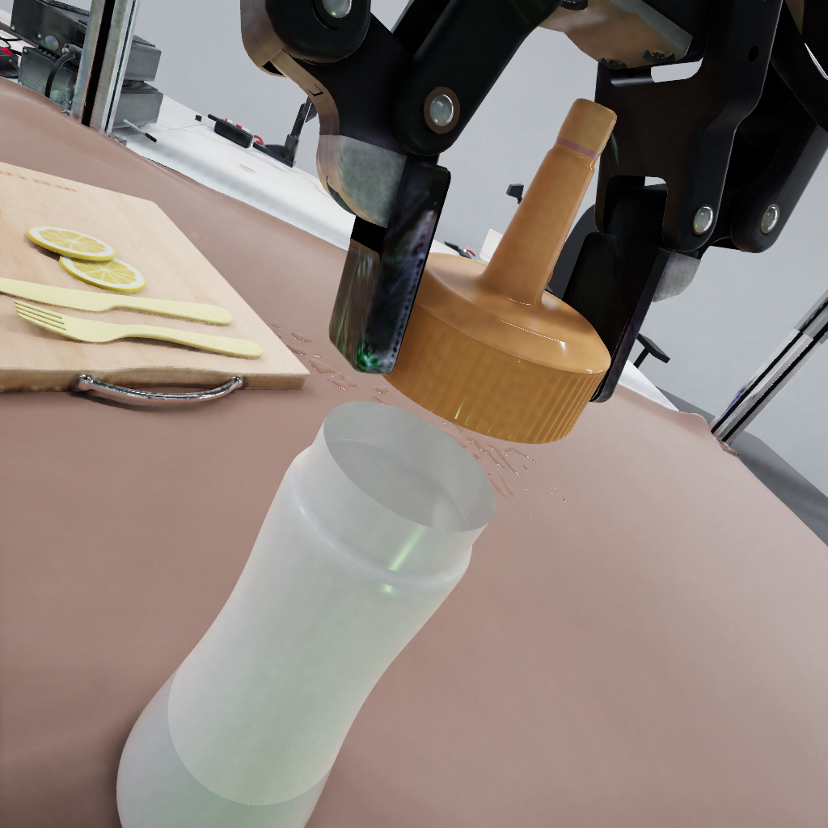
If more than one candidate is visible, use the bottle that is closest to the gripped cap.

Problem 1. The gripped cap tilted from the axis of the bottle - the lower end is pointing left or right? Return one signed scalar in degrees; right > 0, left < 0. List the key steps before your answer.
Lower end at [469, 374]
50 mm back along its center line: [573, 156]
If it were straight, that would be at [596, 169]
The difference has a component of 26.4 px left
At about 5.1 px/mm, that's 26.4 / 5.1 = 5.2 mm
Its tail end leans asin(5.2 / 50) = 6° that way, so its lower end points right
So: 6
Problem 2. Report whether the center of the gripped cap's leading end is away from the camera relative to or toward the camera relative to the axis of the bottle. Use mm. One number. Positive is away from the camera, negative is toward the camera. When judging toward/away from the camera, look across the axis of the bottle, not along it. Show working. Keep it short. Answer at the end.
Lower end at [469, 374], bottle at [389, 498]
Gap along the axis ≈ 37.7 mm
Pushed straight on, it lands at [398, 489]
Its miss has a component of 12.8 px away from the camera
Scale that way ≈ 2.11 px/mm
Offset = 12.8 / 2.11 = 6.1 mm
So: 6.1
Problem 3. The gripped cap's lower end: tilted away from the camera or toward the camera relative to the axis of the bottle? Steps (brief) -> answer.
If it were straight, the gripped cap would be seen about 72° from end-on
It's seen about 68° from end-on
Its tail end leans 72 - 68 = 4° toward the camera, so its lower end points away from the camera
So: away
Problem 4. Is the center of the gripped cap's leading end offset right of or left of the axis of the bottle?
right
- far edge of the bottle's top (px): [414, 458]
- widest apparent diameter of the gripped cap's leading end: 228 px
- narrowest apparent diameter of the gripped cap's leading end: 87 px
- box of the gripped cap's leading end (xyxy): [363, 319, 572, 445]
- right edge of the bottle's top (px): [472, 551]
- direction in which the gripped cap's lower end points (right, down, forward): [-0.35, 0.81, 0.47]
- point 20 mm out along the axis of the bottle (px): [425, 439]
